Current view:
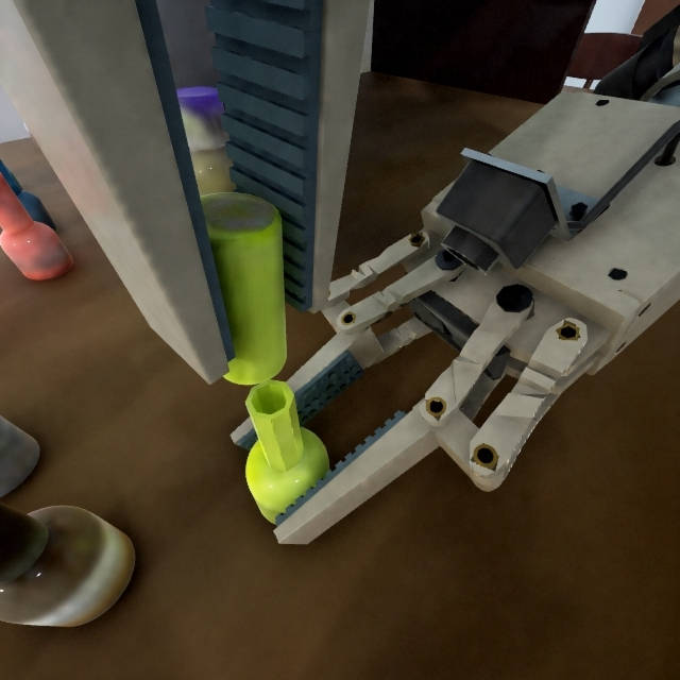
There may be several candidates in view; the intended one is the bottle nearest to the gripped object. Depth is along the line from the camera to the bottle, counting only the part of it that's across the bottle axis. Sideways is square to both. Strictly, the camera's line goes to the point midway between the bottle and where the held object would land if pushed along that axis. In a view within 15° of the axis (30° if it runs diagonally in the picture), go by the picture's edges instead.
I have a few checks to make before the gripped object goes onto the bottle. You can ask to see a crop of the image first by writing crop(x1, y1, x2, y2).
crop(90, 150, 410, 470)
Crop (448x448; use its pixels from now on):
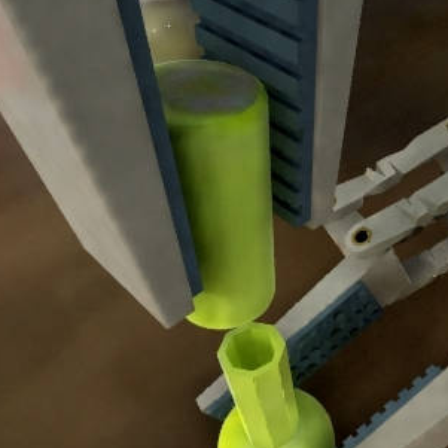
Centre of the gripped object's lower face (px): (226, 291)
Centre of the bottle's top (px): (251, 348)
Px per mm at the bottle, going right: 5.4
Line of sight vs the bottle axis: 35°
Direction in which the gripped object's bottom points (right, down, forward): [-0.08, 0.68, 0.73]
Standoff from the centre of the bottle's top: 14 mm
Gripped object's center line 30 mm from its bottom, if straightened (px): (181, 138)
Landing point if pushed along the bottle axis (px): (240, 338)

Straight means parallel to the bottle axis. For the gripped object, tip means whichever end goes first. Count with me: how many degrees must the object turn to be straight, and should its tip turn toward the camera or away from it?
2 degrees, toward the camera.

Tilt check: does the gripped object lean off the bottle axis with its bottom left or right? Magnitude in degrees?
Left, 4°

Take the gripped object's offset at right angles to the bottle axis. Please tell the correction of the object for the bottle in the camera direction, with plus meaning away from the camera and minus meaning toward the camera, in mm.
-3 mm
